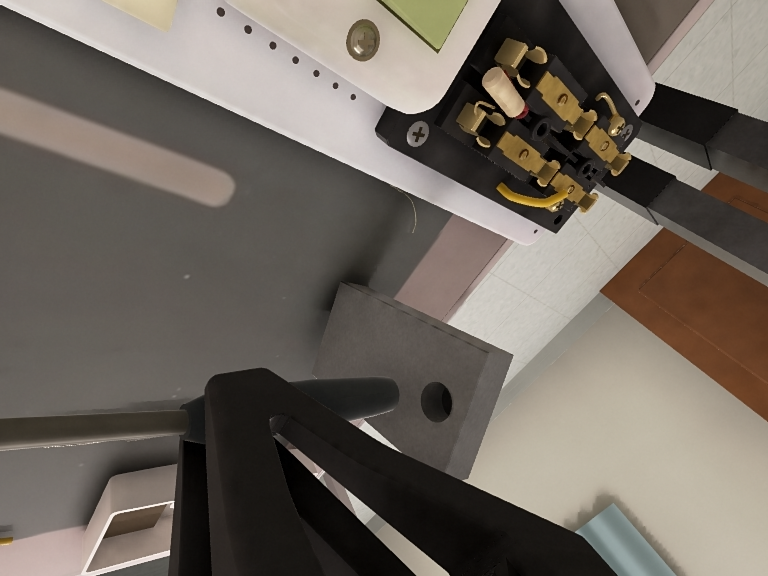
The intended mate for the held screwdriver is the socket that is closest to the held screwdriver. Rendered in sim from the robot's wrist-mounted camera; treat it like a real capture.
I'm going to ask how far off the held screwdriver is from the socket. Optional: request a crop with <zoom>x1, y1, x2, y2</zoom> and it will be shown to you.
<zoom>280, 280, 500, 500</zoom>
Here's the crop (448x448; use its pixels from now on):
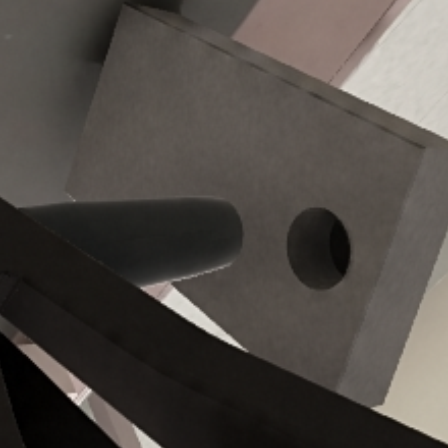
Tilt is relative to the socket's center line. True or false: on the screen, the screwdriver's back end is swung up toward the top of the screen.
False
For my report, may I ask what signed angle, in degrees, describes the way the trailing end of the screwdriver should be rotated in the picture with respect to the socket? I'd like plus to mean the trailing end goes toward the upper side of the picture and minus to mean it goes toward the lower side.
+3°
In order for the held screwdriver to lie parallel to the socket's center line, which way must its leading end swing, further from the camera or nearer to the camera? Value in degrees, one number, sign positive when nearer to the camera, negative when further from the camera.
3
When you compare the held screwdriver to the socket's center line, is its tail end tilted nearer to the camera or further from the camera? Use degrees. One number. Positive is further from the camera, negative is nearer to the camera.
-3
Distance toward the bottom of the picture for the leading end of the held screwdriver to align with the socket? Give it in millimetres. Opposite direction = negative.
3.3
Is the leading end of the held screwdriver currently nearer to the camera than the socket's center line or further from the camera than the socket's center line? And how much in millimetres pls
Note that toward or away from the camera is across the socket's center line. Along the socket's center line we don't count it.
1.9 mm further
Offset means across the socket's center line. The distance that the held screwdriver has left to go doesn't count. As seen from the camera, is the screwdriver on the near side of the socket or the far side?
far
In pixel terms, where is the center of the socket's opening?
(317, 248)
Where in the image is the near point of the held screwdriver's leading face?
(248, 230)
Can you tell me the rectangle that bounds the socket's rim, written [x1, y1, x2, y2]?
[286, 206, 350, 290]
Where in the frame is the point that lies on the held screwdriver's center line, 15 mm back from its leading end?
(157, 239)
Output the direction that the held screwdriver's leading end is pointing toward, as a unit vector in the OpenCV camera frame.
[0.66, 0.12, 0.74]
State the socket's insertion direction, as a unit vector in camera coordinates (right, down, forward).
[0.71, 0.16, 0.69]
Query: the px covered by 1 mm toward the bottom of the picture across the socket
6.0
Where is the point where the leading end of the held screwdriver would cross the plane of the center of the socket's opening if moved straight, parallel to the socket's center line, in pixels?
(307, 228)
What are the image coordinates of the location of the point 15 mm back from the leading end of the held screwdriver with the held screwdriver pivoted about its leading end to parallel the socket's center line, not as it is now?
(153, 233)
